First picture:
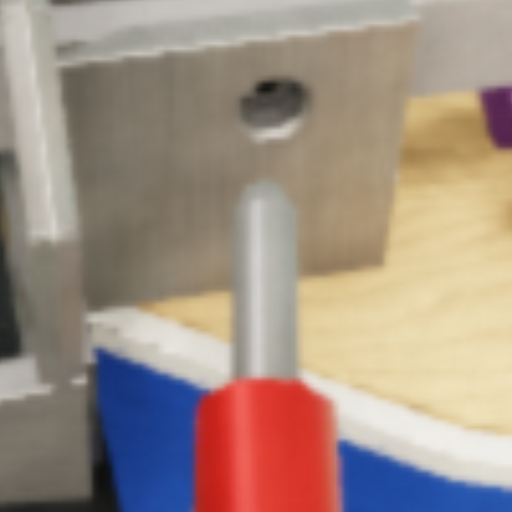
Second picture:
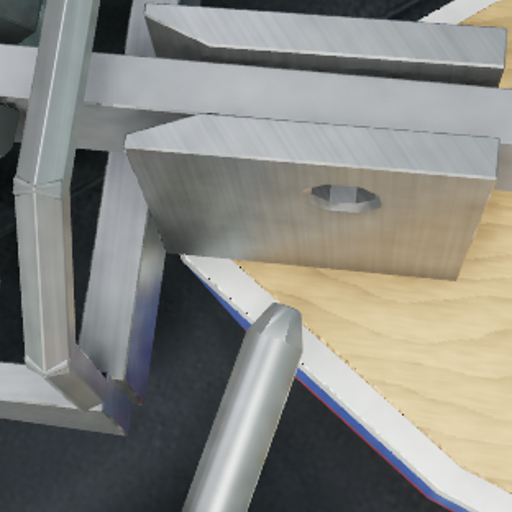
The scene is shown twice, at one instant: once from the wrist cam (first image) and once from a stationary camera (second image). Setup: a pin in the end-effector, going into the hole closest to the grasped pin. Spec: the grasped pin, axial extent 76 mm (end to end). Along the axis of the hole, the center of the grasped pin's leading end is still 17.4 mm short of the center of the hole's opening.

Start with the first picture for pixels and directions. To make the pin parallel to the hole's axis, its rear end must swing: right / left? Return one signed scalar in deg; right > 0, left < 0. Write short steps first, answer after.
Leading end at (264, 189)
30 mm back along its center line: (265, 389)
If it were straight, that would be at (324, 370)
The difference has a component of 62.8 px left
At about 8.52 px/mm, that's 62.8 / 8.52 = 7.4 mm
Its rear end leans asin(7.4 / 30) = 14° that way, so its leading end points right
Answer: 14
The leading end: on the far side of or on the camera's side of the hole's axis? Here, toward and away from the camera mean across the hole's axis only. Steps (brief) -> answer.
The first picture: leading end at (264, 189), hole at (274, 108)
The second picture: leading end at (287, 307), hole at (342, 198)
Let g be the gap along the axis, d the offset away from the first picture's camera, and s the offset to the right in the first picture
s ≈ -4.9 mm
In the first picture it looks 9.4 mm out along the axis: 0.71 g + 0.7 d + 0.01 s = 9.4
In the second picture it looks 15.7 mm out along the axis: 0.95 g + 0.31 d - 0.1 s = 15.7
Solving: g = 17.3 mm, d = -4.1 mm
Answer: camera's side
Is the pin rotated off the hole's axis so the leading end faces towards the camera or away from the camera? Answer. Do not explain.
towards
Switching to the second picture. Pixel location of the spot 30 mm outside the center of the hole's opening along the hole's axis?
(320, 404)
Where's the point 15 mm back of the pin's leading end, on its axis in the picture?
(250, 409)
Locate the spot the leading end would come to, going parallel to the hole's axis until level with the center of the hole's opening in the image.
(301, 188)
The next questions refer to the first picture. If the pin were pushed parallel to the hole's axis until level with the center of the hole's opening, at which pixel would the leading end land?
(234, 100)
